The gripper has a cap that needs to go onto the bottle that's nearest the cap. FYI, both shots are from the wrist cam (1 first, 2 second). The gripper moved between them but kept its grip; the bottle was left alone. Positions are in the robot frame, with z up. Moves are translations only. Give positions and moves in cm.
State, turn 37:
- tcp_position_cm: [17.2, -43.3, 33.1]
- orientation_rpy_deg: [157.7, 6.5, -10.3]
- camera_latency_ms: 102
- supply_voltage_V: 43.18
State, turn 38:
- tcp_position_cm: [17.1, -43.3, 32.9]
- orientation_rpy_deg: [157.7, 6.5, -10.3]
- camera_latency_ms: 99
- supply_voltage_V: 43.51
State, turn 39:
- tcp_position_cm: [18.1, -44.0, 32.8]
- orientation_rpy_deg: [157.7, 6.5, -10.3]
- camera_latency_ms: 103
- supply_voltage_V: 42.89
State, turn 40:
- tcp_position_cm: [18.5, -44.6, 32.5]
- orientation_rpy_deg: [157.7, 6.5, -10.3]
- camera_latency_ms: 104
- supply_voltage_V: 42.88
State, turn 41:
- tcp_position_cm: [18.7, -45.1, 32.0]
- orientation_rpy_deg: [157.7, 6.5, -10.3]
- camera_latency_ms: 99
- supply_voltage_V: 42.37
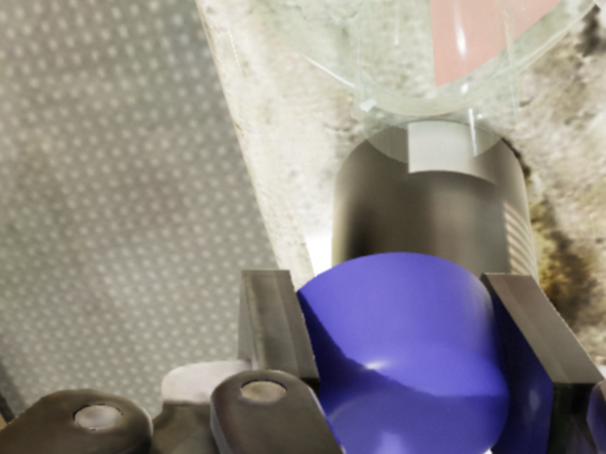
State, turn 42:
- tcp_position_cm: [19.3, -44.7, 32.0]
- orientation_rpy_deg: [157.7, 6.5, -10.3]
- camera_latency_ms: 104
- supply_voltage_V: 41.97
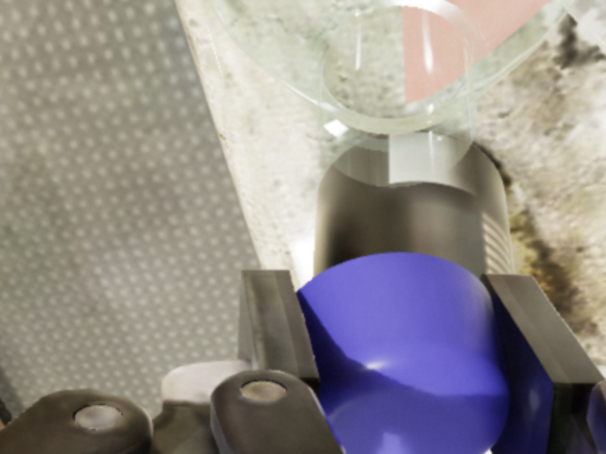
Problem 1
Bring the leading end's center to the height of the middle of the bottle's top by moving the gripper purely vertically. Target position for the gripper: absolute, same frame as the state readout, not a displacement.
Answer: [19.3, -44.7, 28.6]

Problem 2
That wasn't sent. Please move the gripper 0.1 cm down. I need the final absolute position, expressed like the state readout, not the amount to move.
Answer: [19.3, -44.7, 31.9]
